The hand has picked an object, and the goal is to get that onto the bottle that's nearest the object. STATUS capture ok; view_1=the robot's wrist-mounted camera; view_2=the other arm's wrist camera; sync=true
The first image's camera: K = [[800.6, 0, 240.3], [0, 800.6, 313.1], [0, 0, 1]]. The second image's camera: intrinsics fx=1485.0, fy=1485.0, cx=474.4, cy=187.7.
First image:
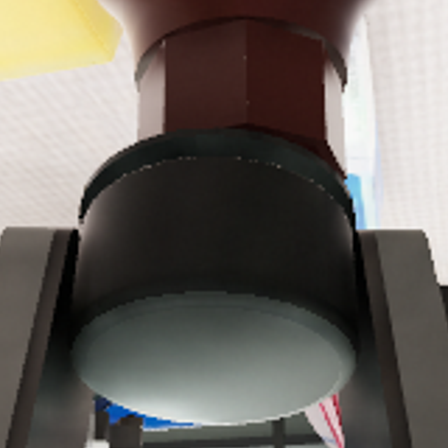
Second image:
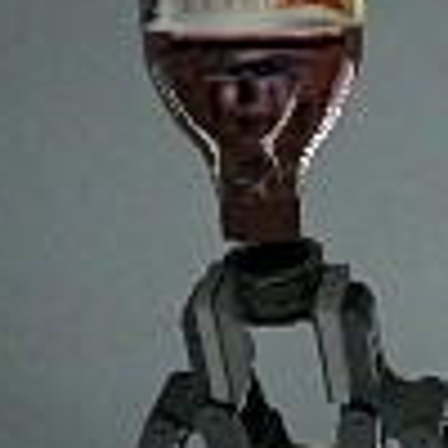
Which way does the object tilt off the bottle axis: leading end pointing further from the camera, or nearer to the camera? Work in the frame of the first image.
Further

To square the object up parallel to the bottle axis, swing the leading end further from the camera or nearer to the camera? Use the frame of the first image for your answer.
Nearer

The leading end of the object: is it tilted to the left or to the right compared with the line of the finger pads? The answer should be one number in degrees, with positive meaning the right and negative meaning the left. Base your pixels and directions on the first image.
1

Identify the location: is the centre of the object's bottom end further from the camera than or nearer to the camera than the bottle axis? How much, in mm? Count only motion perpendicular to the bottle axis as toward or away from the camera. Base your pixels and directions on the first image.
1.9 mm nearer

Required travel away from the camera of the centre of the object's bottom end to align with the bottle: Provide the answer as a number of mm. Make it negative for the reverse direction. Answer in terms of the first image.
1.9
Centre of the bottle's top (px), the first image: (242, 177)
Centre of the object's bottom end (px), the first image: (217, 224)
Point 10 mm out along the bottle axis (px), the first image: (243, 260)
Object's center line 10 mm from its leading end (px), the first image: (215, 302)
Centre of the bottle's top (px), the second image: (260, 235)
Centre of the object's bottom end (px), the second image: (272, 256)
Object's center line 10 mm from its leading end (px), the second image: (277, 286)
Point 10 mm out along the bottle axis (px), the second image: (262, 268)
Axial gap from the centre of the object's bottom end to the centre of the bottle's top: 6.6 mm
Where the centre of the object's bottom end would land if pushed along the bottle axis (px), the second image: (271, 234)
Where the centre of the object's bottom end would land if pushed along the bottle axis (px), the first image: (217, 170)

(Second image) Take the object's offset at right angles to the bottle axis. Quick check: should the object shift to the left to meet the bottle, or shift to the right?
It should shift to the left.
